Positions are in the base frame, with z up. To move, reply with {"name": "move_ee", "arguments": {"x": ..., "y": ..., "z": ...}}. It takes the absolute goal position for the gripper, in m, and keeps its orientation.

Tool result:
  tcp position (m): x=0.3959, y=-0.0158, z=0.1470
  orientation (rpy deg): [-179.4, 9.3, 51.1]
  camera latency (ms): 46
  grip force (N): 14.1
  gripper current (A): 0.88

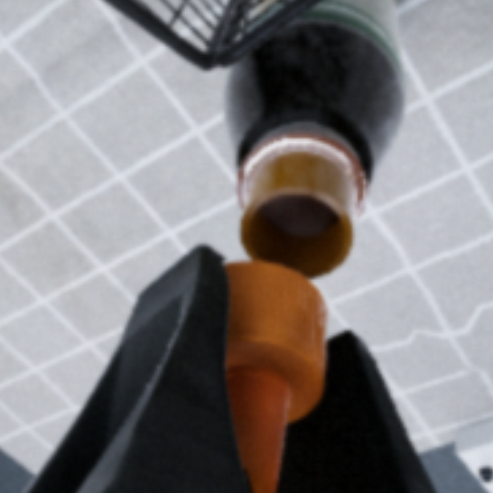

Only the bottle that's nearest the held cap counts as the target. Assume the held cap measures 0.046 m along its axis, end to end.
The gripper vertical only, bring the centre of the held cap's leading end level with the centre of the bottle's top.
{"name": "move_ee", "arguments": {"x": 0.3959, "y": -0.0158, "z": 0.1345}}

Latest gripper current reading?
0.88 A
